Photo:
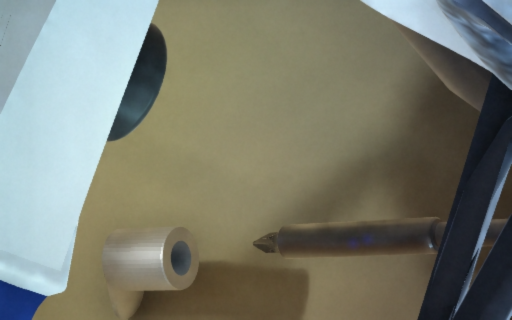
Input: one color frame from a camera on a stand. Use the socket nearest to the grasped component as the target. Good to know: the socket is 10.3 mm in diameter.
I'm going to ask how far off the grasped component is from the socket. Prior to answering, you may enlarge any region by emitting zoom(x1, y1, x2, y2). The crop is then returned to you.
zoom(110, 20, 410, 320)
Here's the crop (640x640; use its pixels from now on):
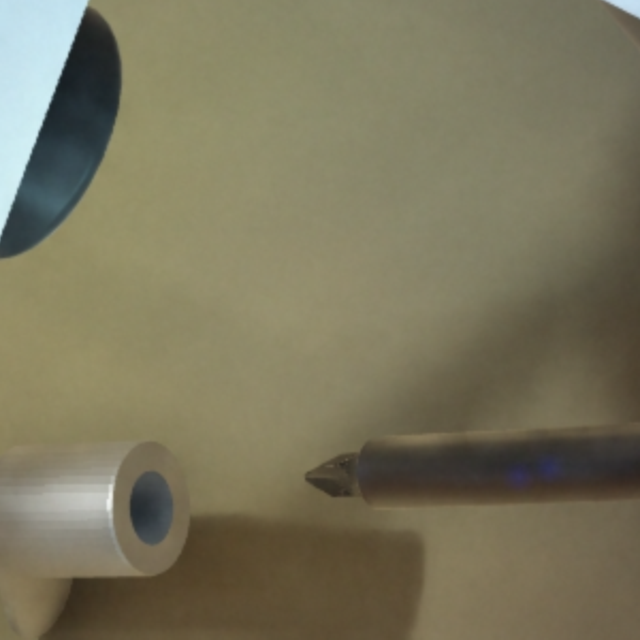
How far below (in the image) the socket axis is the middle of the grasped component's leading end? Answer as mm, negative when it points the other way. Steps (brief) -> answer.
Leading end at [306, 476], socket at [151, 508]
Gap along the axis ≈ 29.8 mm
Pushed straight in, it lands at [122, 482]
Its miss has a component of 26.4 px toward the top of the picture
Scale that way ≈ 7.32 px/mm
Offset = 26.4 / 7.32 = 3.6 mm
=> -3.6
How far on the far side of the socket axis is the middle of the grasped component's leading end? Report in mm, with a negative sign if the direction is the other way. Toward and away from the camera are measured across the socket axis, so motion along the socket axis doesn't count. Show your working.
Leading end at [306, 476], socket at [151, 508]
Gap along the axis ≈ 29.8 mm
Pushed straight in, it lands at [122, 482]
Its miss has a component of 28.9 px nearer to the camera
Scale that way ≈ 4.3 px/mm
Offset = 28.9 / 4.3 = 6.7 mm
=> -6.7
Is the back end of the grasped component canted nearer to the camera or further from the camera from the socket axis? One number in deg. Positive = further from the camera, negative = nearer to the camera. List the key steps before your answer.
If it were straight, the grasped component would be seen about 57° from end-on
It's seen about 53° from end-on
Its back end leans 57 - 53 = 4° nearer to the camera, so its leading end points further from the camera
=> -4
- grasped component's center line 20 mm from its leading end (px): [432, 470]
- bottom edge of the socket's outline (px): [152, 545]
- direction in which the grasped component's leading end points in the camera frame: [-0.80, 0.07, 0.60]
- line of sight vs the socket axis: 54°
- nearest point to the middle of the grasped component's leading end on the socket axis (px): [334, 503]
